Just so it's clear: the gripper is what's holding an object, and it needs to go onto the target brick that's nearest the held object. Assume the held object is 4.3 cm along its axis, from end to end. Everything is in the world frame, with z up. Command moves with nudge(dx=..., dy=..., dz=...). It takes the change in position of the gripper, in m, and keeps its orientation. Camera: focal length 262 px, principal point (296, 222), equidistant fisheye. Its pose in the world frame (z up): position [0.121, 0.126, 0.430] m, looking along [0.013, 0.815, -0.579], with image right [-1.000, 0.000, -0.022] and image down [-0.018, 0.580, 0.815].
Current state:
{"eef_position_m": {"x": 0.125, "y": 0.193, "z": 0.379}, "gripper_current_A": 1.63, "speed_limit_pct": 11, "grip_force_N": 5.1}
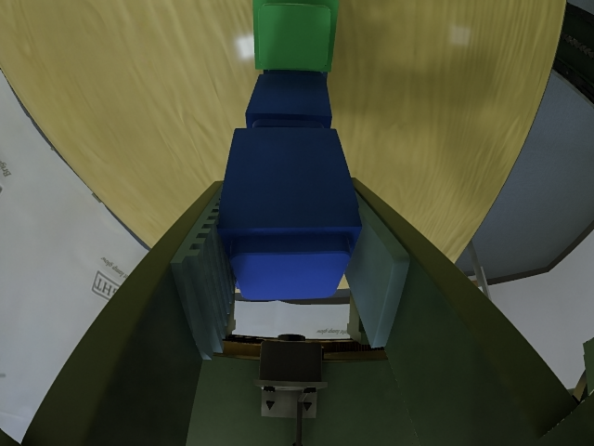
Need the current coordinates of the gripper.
{"x": 0.125, "y": 0.193, "z": 0.379}
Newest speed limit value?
11%
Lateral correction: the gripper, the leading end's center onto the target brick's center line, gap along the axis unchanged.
nudge(dx=0.000, dy=0.004, dz=0.000)
